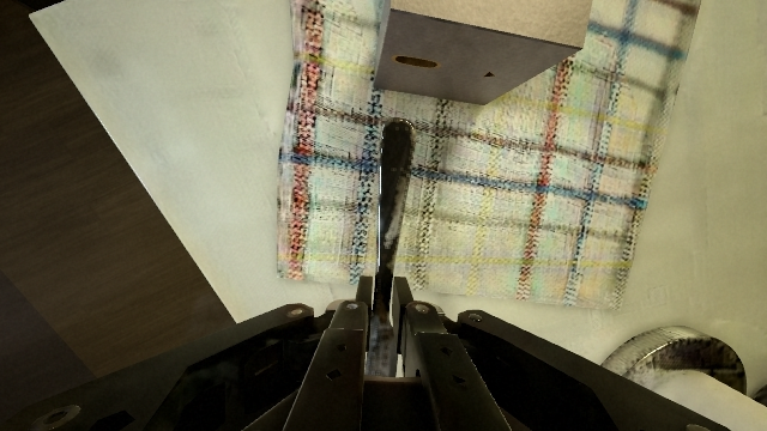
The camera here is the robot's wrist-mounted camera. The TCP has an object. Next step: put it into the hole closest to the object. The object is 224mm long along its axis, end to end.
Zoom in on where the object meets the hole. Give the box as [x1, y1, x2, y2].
[350, 0, 610, 260]
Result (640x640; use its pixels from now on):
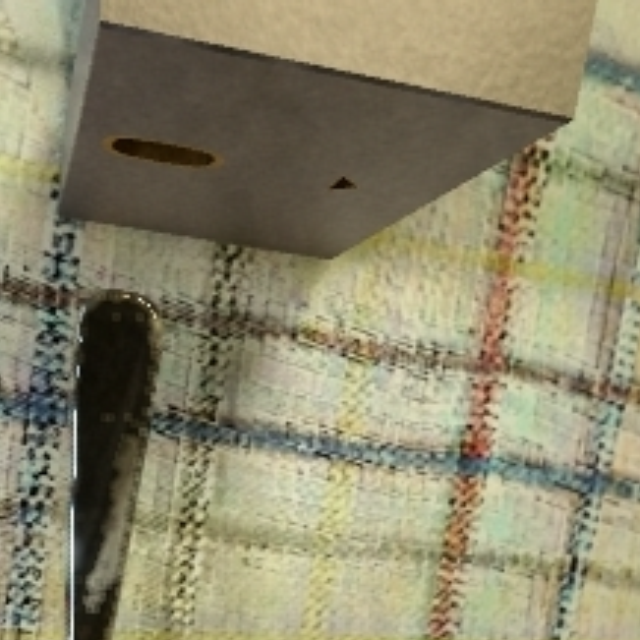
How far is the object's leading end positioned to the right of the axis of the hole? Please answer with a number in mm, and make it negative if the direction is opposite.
-5.1
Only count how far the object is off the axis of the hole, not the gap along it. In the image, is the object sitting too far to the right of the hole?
No
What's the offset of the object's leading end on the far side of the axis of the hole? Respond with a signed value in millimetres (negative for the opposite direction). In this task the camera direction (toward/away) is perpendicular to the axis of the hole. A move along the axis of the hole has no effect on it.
4.0
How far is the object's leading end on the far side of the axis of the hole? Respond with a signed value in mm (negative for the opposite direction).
4.0
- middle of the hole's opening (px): (163, 153)
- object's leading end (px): (123, 290)
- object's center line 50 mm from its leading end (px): (100, 526)
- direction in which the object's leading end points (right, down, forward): [0.10, -0.99, -0.12]
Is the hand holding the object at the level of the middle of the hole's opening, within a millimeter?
no
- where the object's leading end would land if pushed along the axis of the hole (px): (136, 162)
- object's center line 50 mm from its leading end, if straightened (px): (100, 525)
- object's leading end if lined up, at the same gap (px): (149, 287)
